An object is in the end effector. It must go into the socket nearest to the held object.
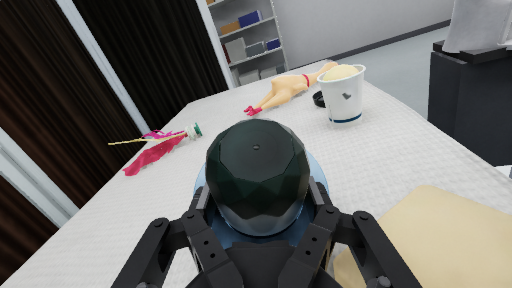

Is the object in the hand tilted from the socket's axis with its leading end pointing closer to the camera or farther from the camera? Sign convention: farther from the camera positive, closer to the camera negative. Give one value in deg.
-6

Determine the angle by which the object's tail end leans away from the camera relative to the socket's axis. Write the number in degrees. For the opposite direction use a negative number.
6

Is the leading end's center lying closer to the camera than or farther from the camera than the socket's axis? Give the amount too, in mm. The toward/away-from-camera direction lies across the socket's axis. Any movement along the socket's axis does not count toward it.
farther, 0.8 mm

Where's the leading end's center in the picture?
x=259, y=188

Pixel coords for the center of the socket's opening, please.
x=260, y=191

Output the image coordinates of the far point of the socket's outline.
x=255, y=151

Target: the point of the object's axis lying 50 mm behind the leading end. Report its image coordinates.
x=257, y=160

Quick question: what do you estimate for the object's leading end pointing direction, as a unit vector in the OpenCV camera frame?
[0.05, 0.55, 0.83]

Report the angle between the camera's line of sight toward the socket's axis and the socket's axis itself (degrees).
16 degrees

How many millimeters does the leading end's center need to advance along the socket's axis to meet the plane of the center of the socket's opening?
Unclear at this size: roughly 0 to 8 mm. A closer look would help.

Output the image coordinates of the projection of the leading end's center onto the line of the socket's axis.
x=260, y=189

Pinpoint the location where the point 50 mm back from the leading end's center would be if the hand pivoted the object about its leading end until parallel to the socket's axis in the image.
x=257, y=167

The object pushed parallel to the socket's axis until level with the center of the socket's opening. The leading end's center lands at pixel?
x=260, y=190

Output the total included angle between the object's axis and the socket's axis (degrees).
6 degrees
